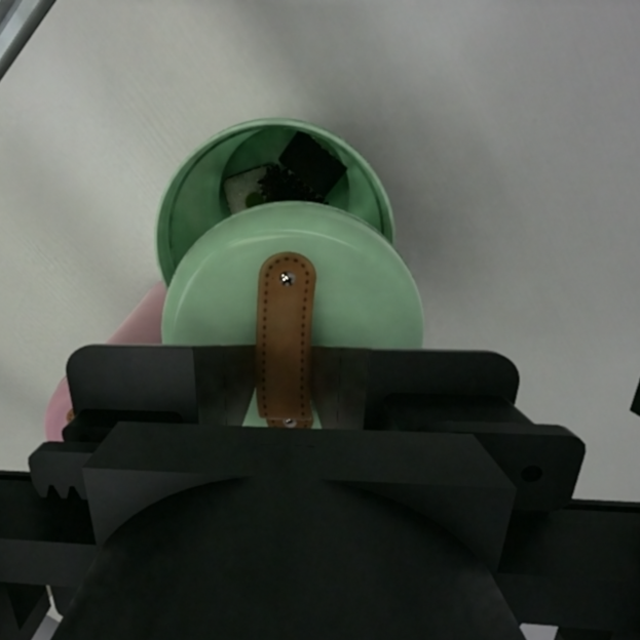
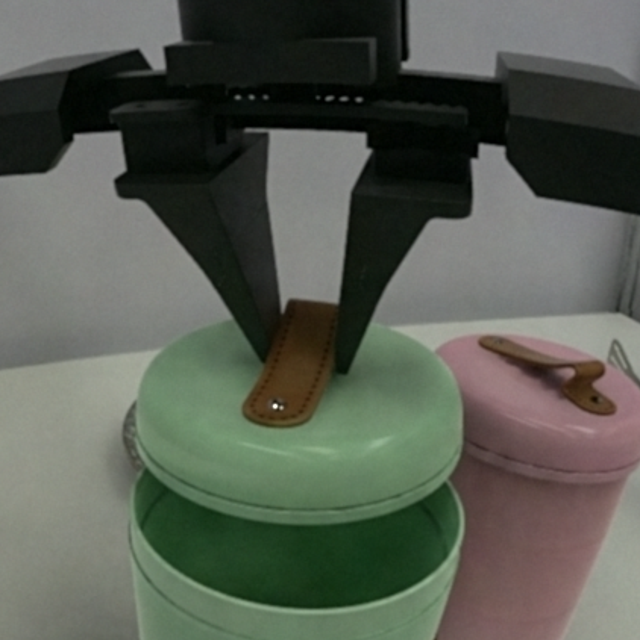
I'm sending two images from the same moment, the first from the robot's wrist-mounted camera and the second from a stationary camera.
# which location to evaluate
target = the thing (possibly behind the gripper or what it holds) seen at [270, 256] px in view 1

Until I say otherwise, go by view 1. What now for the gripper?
Swing the grasped lid's back end 3° away from the camera, pivoting on its leading end. Shift the grasped lid 11.4 mm left and 31.3 mm towards the camera. Then push it straight on.
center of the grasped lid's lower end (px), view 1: [288, 330]
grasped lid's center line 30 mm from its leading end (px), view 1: [288, 364]
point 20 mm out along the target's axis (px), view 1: [267, 272]
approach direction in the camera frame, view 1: [0.11, -0.47, 0.87]
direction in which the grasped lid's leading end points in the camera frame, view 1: [0.09, -0.43, 0.90]
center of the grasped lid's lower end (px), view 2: [299, 422]
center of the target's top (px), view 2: [298, 493]
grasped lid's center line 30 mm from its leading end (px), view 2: [301, 342]
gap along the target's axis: 7.0 mm
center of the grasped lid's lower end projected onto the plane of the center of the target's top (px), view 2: [297, 439]
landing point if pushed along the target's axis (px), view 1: [288, 323]
